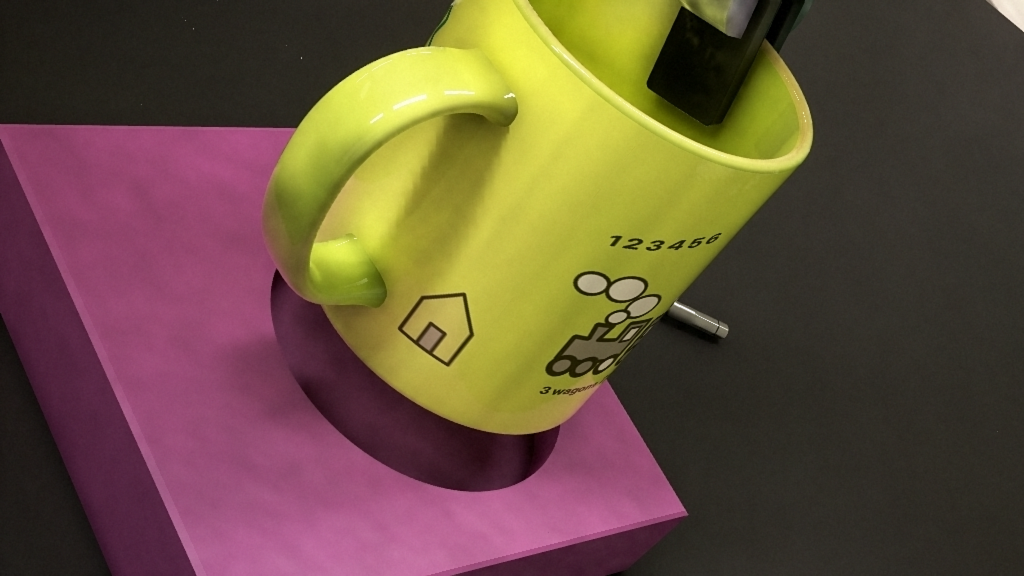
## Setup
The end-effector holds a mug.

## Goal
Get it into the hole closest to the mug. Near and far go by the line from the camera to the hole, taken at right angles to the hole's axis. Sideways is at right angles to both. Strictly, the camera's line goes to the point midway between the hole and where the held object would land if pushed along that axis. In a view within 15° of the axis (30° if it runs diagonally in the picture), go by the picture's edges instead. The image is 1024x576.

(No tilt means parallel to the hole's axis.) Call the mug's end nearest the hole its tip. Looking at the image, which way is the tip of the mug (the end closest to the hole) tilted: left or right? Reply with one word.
right

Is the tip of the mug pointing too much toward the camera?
Yes

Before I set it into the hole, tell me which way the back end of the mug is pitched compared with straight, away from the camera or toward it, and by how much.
Away from the camera by 3°

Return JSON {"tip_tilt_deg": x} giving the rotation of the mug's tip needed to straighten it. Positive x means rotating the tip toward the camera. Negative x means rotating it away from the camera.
{"tip_tilt_deg": -3}

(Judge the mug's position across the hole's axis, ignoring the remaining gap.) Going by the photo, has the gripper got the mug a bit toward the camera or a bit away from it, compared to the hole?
A bit away from the camera, 10.0 mm.

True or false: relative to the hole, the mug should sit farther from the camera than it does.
False

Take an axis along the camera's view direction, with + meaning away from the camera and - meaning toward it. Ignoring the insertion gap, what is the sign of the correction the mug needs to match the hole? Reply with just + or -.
-
